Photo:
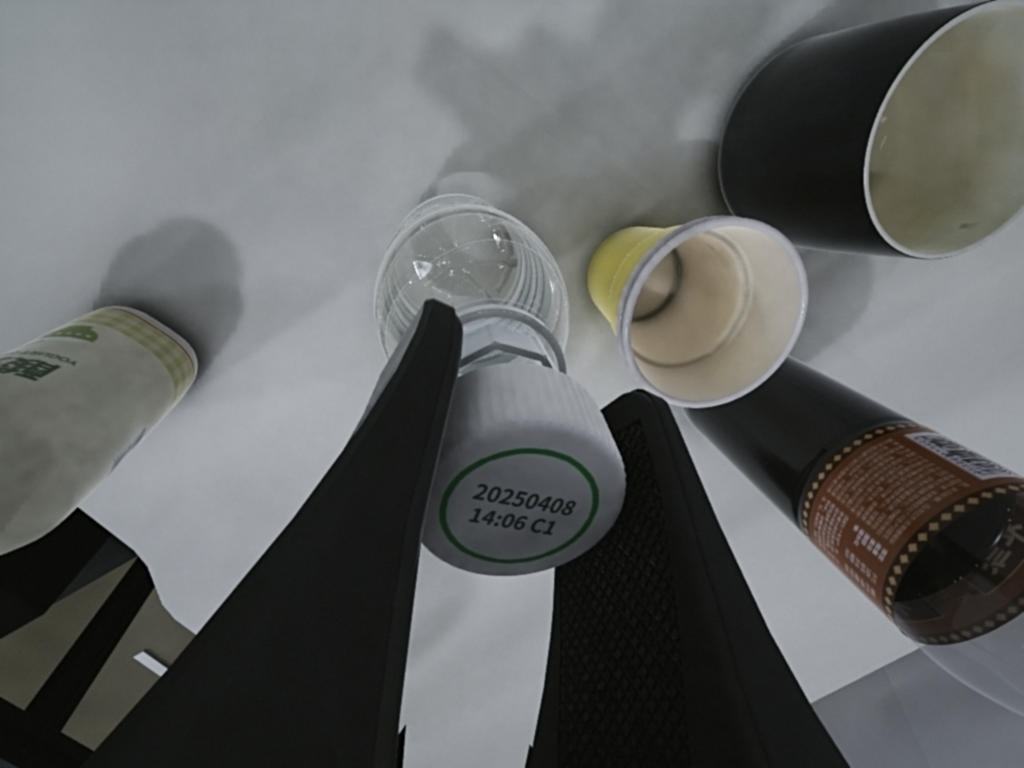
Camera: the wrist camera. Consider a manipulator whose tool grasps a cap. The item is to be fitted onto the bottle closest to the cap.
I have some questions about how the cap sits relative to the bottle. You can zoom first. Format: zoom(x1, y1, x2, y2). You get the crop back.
zoom(400, 260, 670, 530)
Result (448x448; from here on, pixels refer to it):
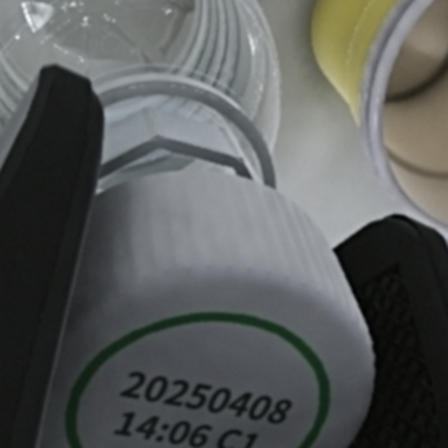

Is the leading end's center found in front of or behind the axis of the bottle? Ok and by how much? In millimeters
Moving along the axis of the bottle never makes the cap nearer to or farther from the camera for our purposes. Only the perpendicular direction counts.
0.2 mm in front

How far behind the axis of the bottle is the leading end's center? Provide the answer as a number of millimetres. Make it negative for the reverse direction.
-0.2

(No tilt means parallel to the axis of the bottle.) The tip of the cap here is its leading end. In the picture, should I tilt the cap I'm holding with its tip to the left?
Yes

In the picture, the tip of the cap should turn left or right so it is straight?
left

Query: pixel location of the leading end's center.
(179, 306)

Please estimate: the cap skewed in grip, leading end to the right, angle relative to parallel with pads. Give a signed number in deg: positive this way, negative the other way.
-0.1

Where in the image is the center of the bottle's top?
(168, 246)

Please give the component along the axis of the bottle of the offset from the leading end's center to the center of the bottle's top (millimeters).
13.3

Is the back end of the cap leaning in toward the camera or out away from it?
away

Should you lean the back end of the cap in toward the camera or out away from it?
toward

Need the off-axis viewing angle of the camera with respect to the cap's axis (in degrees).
40.0

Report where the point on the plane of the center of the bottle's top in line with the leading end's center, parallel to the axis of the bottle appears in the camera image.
(162, 246)

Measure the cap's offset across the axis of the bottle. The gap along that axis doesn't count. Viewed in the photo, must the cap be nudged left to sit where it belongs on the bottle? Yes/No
No

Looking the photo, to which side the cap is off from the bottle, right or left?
Left

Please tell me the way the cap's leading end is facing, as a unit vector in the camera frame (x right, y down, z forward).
[-0.12, -0.54, 0.84]
